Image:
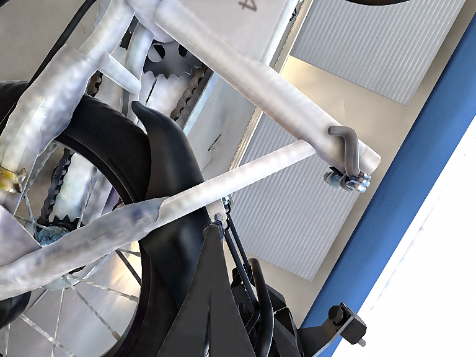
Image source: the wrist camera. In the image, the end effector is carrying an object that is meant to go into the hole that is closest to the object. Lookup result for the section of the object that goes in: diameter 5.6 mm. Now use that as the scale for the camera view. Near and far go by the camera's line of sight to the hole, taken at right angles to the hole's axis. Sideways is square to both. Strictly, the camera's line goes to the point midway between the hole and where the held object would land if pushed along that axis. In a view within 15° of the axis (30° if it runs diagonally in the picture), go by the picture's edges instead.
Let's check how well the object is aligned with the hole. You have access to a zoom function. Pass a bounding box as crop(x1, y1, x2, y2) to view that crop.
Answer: crop(150, 180, 250, 280)
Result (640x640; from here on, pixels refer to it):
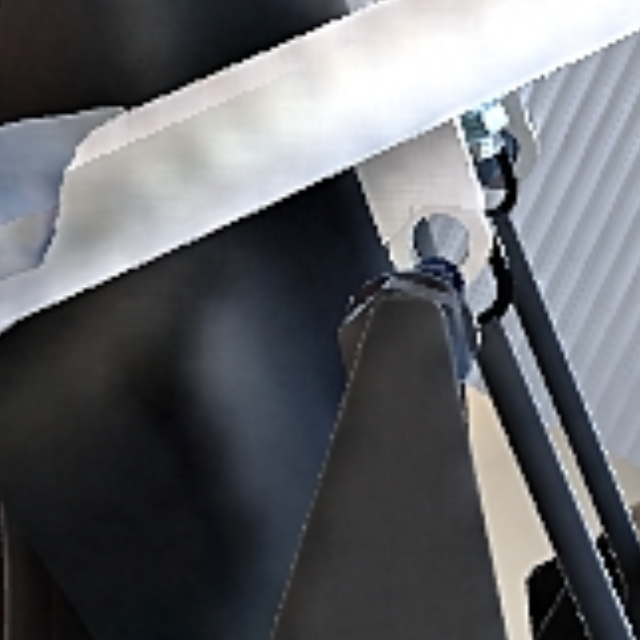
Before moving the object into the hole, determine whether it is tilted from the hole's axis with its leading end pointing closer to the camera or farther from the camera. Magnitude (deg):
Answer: Hard to tell from this view: probably between 3° closer and 28° farther. I'd look again from closer, or from another side.
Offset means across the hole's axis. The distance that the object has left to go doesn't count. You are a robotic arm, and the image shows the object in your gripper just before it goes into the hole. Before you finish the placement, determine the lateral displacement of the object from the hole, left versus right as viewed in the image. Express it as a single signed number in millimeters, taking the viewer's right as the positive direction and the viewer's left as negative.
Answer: +2 mm
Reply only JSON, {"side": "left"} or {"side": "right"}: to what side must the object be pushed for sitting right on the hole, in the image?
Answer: {"side": "left"}
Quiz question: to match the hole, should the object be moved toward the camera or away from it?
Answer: Away from it
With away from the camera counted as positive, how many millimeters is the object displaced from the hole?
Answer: -4 mm
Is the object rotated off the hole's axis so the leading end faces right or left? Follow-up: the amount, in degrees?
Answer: Unclear from this view: somewhere between 17° left and 13° right. A closer look or another angle would help.
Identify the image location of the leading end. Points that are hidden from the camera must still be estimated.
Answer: (436, 285)
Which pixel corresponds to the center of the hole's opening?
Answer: (438, 243)
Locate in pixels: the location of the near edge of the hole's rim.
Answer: (452, 216)
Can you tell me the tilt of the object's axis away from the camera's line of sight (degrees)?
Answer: 16°
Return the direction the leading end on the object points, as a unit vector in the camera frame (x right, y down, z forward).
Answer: [0.04, -0.05, 1.00]
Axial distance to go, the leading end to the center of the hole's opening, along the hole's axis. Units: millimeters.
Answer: 27 mm
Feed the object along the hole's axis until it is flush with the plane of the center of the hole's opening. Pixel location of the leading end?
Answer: (465, 222)
